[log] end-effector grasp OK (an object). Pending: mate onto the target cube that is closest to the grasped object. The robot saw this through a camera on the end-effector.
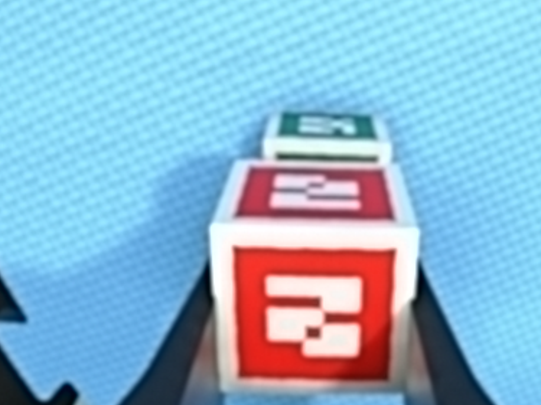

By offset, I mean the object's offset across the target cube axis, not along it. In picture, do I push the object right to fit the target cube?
Yes
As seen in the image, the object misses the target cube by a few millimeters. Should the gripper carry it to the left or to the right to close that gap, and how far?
To the right, 2.2 mm
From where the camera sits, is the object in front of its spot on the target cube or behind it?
in front
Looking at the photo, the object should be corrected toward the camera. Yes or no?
No
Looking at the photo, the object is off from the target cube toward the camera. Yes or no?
Yes
